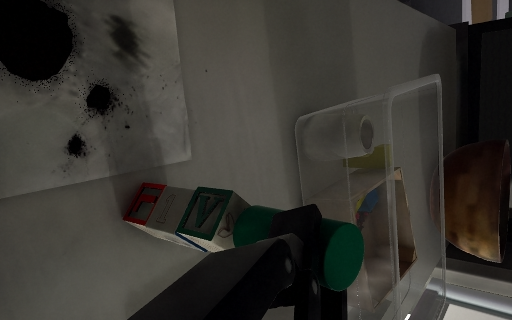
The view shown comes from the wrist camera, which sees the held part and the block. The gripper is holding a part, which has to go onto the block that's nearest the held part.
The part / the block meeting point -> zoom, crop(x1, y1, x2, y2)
crop(180, 80, 420, 320)
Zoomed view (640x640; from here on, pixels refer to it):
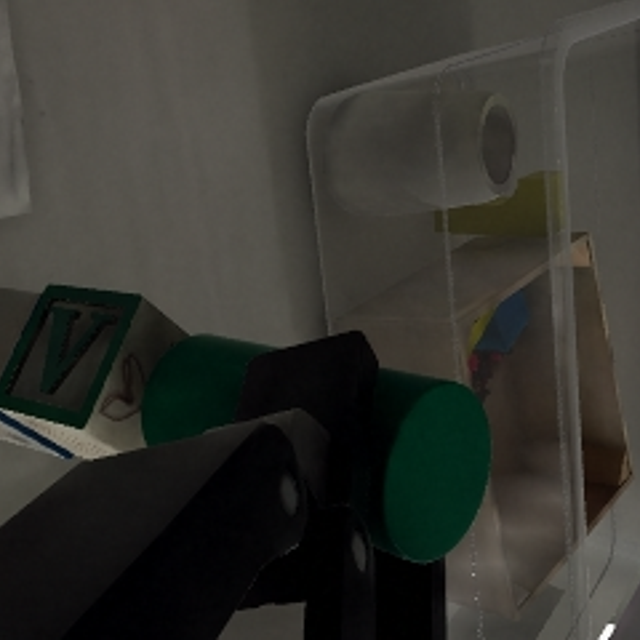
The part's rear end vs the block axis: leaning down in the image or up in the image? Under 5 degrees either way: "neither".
neither
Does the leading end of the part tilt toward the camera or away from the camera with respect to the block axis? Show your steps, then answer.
If it were straight, the part would be seen about 51° from end-on
It's seen about 42° from end-on
Its rear end leans 51 - 42 = 9° toward the camera, so its leading end points away from the camera
So: away
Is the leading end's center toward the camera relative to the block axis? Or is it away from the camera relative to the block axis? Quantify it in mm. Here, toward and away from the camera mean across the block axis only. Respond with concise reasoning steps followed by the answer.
Leading end at (195, 402), block at (156, 390)
Gap along the axis ≈ 8.0 mm
Pushed straight on, it lands at (166, 396)
Its miss has a component of 10.9 px away from the camera
Scale that way ≈ 3.09 px/mm
Offset = 10.9 / 3.09 = 3.5 mm
So: away, 3.5 mm
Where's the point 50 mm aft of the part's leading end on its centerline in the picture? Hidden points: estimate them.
(388, 462)
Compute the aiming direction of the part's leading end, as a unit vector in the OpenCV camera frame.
[-0.64, -0.04, 0.76]
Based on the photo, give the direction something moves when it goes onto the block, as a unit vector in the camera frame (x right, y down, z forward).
[-0.77, -0.03, 0.64]
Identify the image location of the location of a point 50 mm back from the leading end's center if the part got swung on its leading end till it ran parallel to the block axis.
(417, 449)
